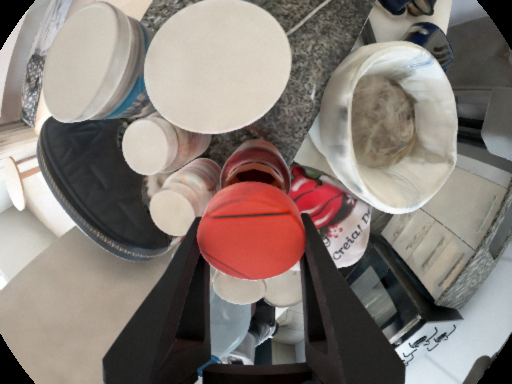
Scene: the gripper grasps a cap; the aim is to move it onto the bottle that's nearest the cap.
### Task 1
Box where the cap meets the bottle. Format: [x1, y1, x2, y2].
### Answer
[170, 150, 320, 300]
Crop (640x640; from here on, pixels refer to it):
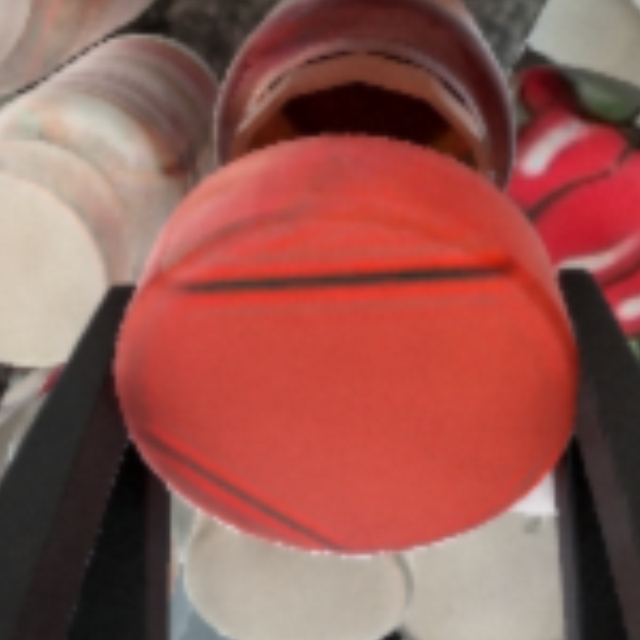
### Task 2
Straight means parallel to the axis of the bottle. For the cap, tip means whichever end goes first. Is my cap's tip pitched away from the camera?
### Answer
No.
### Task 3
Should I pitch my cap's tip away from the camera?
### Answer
Yes.
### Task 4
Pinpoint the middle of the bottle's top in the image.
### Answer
(357, 208)
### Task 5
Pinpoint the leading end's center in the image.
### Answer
(350, 320)
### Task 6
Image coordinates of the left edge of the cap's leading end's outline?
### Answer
(145, 301)
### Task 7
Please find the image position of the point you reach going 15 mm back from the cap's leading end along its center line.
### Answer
(345, 411)
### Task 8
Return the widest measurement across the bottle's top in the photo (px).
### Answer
275 px
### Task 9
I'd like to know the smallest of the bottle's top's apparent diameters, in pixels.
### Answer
253 px
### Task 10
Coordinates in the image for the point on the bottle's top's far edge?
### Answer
(346, 328)
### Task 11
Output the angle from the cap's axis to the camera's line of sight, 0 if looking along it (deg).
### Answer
38°
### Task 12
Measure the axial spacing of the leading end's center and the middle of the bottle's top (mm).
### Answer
32.2 mm
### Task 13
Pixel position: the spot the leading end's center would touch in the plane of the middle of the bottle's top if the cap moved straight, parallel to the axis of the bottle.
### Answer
(359, 211)
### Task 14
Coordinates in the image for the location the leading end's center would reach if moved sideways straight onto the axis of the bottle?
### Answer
(347, 316)
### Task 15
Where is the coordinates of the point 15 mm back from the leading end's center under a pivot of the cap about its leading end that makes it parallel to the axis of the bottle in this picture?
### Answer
(344, 395)
